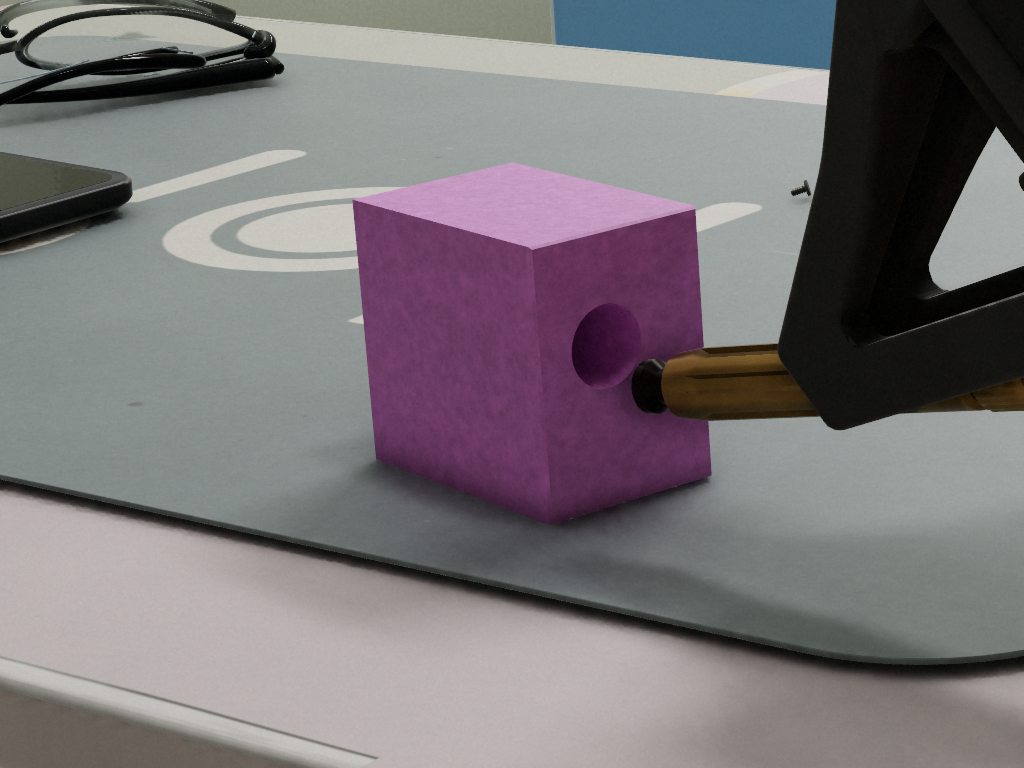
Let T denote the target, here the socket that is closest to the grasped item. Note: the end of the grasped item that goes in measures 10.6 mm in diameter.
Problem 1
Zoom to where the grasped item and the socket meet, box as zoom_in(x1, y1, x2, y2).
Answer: zoom_in(380, 200, 760, 580)
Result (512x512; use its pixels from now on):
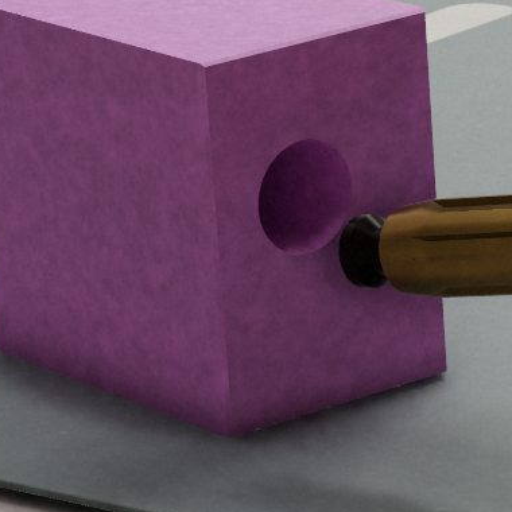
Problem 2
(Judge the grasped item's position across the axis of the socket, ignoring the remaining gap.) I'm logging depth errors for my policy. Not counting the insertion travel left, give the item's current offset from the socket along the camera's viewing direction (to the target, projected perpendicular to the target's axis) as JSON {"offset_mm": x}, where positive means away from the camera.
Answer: {"offset_mm": 2.8}
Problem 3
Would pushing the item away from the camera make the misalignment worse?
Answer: Yes
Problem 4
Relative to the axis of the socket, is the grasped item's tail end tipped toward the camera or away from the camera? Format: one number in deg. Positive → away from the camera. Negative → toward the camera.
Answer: +5
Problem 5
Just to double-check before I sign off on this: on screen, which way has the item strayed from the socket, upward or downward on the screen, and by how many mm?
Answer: Downward, 3.9 mm
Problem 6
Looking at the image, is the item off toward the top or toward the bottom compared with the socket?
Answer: It's off toward the bottom of the image.
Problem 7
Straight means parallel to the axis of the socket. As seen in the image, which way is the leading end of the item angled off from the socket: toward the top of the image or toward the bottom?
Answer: bottom
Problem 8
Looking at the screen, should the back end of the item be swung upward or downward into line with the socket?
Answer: downward
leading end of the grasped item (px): (362, 251)
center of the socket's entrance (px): (305, 196)
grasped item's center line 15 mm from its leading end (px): (464, 246)
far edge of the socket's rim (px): (348, 210)
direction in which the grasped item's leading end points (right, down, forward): [-0.69, 0.04, 0.72]
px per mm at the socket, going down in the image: 9.1
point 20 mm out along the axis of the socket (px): (419, 231)
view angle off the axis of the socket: 39°
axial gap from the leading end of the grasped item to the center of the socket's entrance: 8.7 mm
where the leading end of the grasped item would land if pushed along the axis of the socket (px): (313, 236)
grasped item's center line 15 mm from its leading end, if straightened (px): (449, 279)
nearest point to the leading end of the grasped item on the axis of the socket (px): (353, 211)
